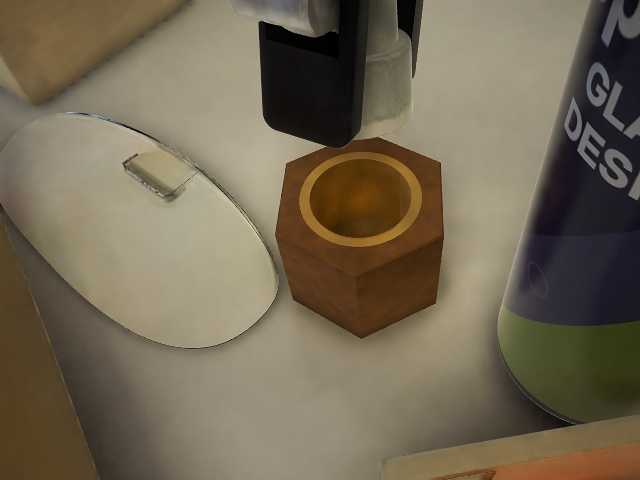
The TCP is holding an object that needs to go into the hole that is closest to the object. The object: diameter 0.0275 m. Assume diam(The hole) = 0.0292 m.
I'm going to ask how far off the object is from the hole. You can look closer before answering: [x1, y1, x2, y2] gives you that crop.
[200, 0, 520, 320]
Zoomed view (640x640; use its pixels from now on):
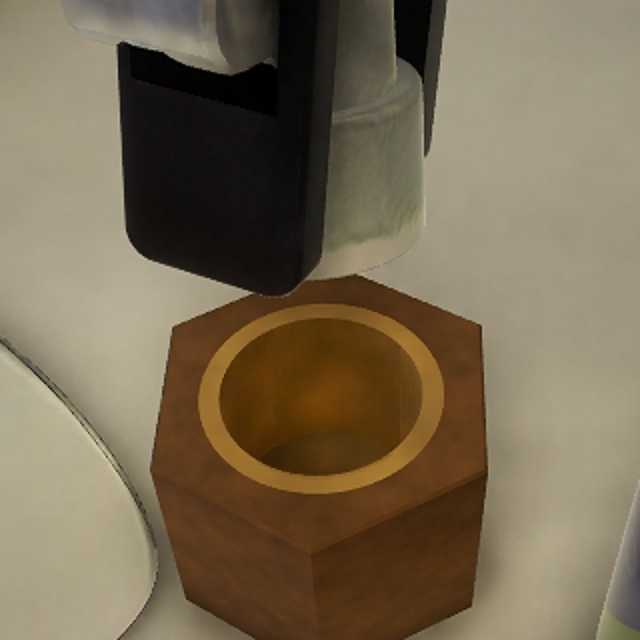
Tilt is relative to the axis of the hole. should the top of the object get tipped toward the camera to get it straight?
yes
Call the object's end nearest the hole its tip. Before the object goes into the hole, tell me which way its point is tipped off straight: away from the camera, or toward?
Toward
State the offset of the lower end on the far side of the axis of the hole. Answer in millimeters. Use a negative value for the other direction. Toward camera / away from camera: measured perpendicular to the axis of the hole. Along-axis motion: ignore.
-0.5
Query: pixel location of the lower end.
[310, 227]
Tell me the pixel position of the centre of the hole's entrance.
[320, 392]
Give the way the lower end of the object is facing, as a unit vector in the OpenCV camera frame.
[0.09, 0.79, 0.61]
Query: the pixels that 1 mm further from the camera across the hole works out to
5.4
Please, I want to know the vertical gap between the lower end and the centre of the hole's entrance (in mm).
31.9 mm
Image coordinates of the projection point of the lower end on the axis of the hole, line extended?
[308, 225]
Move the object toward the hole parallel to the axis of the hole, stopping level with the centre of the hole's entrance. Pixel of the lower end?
[322, 395]
